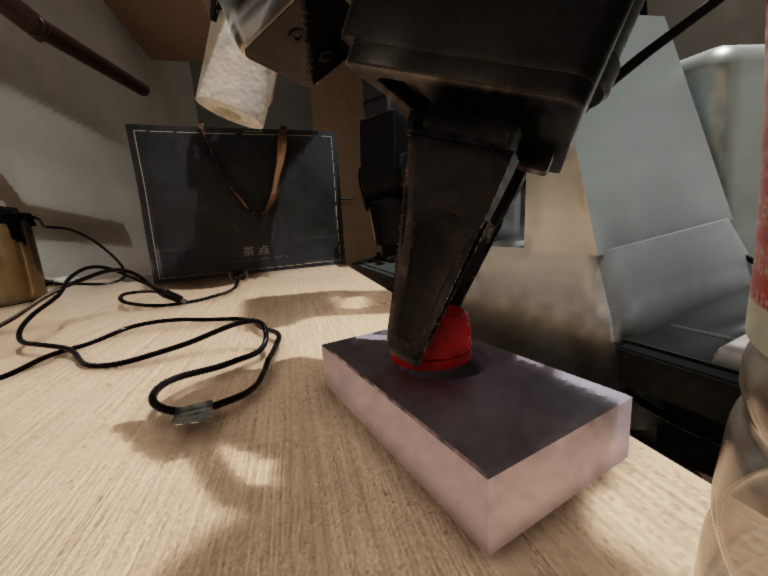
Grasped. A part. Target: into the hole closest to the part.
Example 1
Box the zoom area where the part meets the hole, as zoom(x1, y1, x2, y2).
zoom(320, 260, 530, 470)
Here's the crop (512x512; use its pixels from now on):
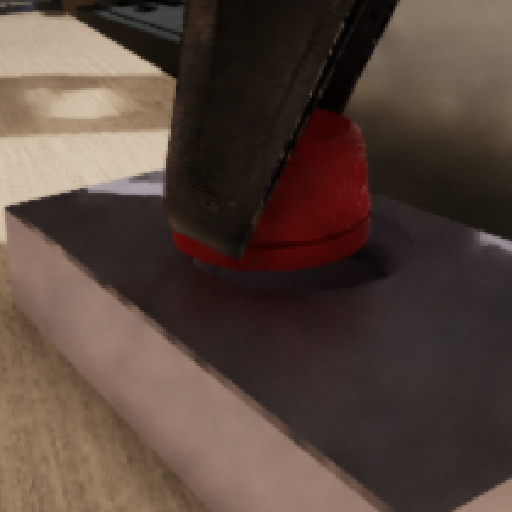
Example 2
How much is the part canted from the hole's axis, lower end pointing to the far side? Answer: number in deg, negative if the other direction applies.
0
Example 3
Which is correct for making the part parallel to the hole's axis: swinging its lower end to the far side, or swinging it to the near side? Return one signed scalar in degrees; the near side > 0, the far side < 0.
0
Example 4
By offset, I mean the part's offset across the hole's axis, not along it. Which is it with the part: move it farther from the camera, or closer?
Move it farther from the camera, 4.0 mm.
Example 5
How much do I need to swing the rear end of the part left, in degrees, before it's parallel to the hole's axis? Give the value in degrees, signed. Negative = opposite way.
0
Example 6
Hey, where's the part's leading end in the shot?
[269, 229]
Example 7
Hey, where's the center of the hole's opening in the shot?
[298, 240]
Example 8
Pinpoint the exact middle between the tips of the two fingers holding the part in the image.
[244, 197]
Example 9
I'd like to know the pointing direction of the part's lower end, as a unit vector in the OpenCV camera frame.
[0.07, 0.98, 0.19]
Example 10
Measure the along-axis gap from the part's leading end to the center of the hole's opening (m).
0.0035 m
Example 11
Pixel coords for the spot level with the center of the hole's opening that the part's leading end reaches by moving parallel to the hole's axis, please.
[269, 250]
